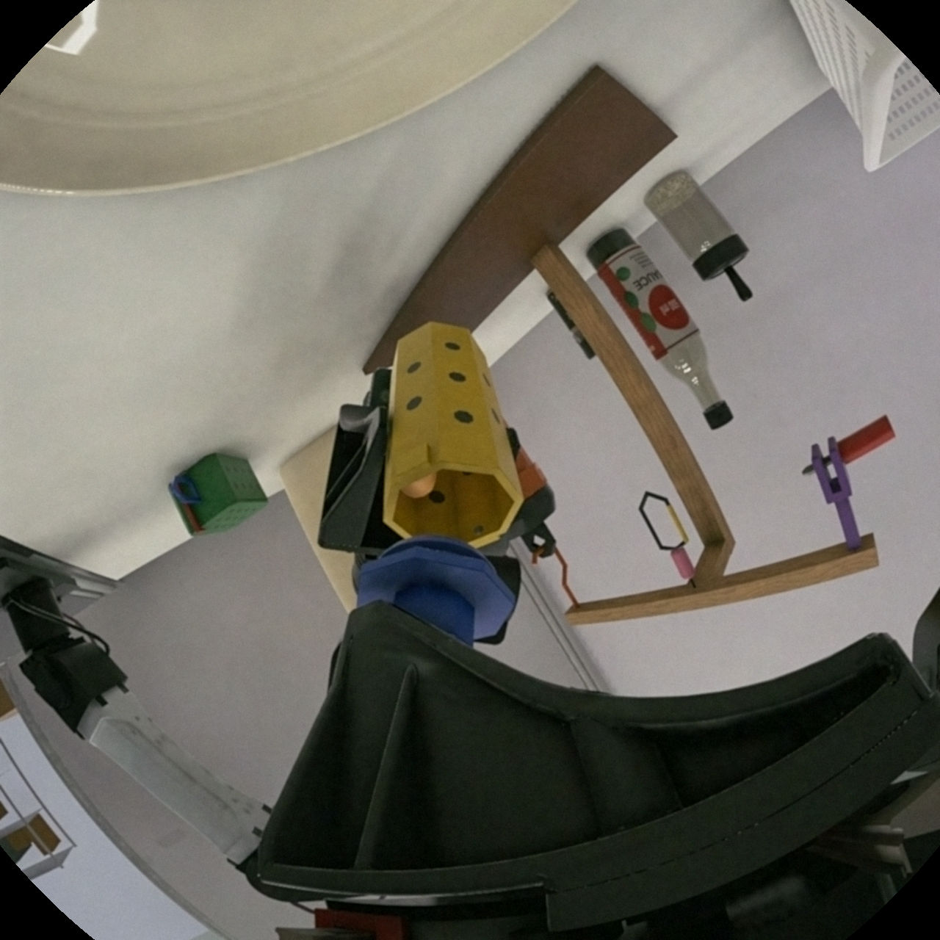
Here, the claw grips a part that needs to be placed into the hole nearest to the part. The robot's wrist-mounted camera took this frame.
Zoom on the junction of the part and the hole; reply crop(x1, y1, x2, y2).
crop(320, 380, 610, 670)
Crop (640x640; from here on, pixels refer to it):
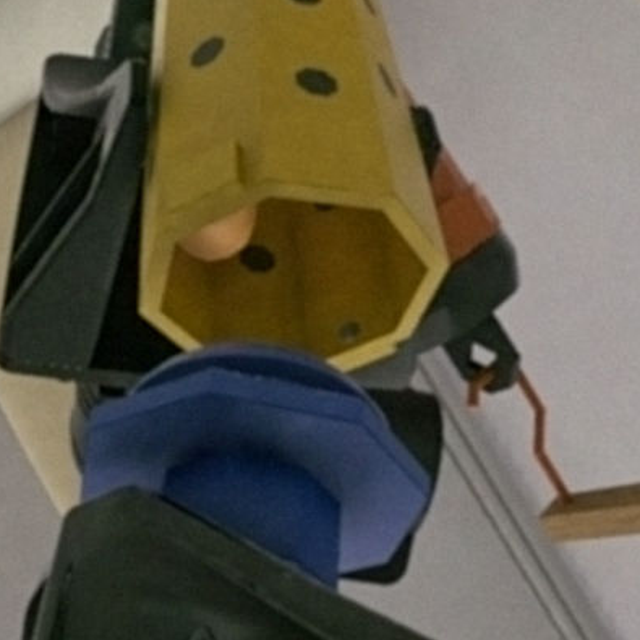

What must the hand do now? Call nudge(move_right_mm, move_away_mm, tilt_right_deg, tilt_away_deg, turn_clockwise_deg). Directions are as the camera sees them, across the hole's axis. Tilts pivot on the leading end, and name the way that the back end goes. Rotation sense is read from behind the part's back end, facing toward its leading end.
nudge(7.1, -4.8, 9, 7, 0)
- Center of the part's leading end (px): [257, 419]
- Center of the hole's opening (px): [293, 290]
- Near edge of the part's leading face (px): [250, 337]
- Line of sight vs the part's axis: 53°
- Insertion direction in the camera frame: [-0.11, -0.71, 0.70]
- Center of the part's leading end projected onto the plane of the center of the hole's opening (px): [250, 313]
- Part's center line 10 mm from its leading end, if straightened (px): [262, 479]
